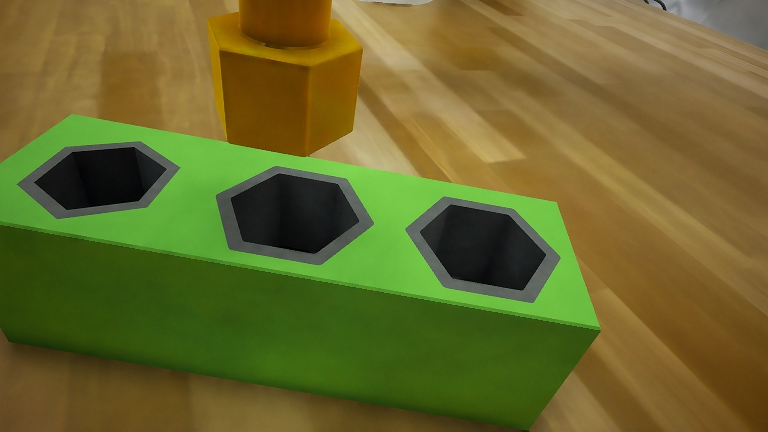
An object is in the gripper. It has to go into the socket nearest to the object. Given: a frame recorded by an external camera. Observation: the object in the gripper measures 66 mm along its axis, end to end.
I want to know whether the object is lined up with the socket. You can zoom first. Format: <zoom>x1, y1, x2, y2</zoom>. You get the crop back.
<zoom>80, 0, 490, 410</zoom>
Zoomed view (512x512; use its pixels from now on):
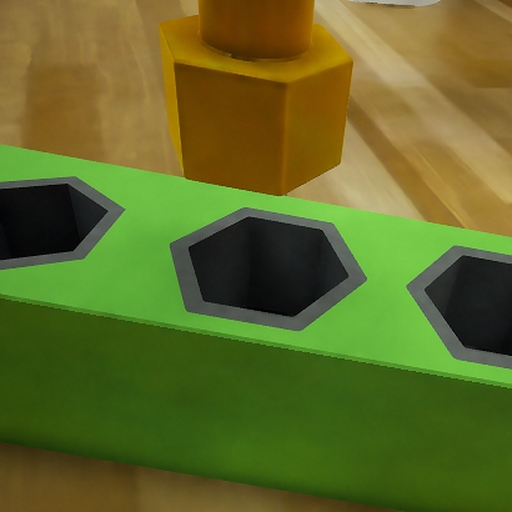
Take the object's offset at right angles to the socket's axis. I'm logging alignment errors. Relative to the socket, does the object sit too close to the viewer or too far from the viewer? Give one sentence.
It sits too far from the viewer.
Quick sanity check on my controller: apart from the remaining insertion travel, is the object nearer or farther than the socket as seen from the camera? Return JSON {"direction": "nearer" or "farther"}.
{"direction": "farther"}
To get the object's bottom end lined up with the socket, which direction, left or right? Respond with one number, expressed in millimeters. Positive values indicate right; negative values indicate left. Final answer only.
2.8
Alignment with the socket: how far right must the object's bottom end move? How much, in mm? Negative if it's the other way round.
2.8
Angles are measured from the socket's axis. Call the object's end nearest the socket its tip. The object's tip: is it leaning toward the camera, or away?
away
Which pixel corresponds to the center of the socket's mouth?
[268, 261]
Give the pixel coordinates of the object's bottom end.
[255, 149]
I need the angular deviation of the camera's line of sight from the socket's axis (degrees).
51.2 degrees
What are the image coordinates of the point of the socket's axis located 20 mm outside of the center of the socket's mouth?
[272, 168]
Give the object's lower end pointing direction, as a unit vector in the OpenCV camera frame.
[-0.15, 0.74, 0.65]
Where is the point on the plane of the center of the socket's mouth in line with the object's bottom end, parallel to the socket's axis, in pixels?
[253, 254]
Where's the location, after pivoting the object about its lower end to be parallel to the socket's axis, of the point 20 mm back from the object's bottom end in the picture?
[257, 24]
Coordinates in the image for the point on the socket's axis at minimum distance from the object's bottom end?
[272, 156]
